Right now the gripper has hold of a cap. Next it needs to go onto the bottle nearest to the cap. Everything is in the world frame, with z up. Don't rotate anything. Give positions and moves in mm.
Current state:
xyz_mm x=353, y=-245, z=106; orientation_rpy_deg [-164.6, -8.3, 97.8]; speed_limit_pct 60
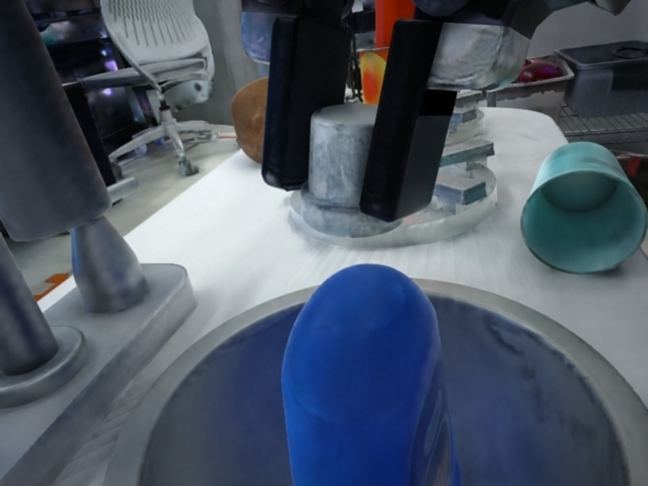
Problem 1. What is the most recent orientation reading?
[-164.6, -8.3, 97.8]
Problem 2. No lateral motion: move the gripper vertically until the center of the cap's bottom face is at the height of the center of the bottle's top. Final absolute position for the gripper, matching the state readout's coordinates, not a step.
x=353, y=-245, z=85
